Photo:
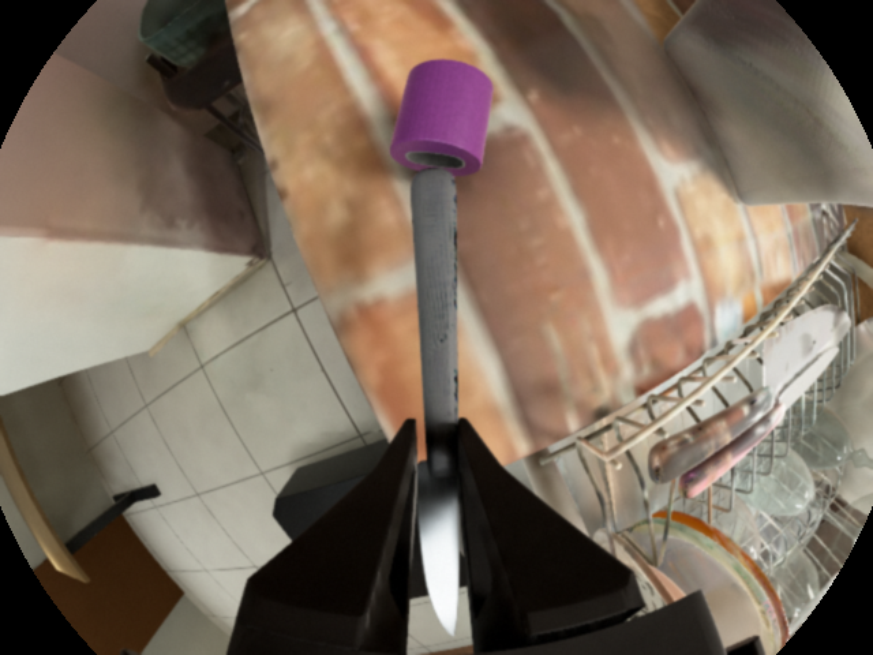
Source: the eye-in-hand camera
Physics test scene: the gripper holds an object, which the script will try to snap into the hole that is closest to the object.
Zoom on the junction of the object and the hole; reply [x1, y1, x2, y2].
[310, 110, 550, 350]
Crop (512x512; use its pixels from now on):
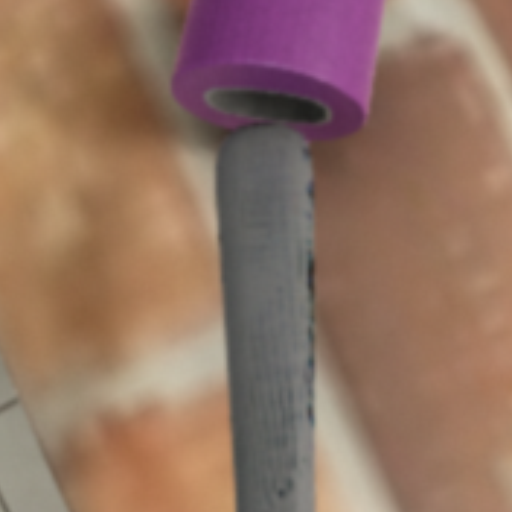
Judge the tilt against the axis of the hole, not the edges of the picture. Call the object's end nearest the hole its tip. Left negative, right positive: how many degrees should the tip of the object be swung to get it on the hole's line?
11°
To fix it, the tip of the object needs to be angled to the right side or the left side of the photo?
It needs to be angled to the right side.
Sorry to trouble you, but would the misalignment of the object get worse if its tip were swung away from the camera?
Yes
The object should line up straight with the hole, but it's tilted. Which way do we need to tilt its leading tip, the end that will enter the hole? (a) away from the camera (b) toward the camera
b
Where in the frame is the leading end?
(262, 128)
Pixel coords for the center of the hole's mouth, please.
(267, 106)
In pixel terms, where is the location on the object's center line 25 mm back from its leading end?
(267, 276)
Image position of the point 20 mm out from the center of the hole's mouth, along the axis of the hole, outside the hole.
(246, 223)
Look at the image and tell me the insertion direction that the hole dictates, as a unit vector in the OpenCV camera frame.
[0.17, -0.98, -0.13]
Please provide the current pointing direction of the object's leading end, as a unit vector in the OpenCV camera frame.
[-0.03, -1.00, 0.00]
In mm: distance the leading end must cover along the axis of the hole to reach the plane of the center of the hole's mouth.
4.1 mm
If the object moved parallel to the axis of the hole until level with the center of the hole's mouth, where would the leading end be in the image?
(266, 105)
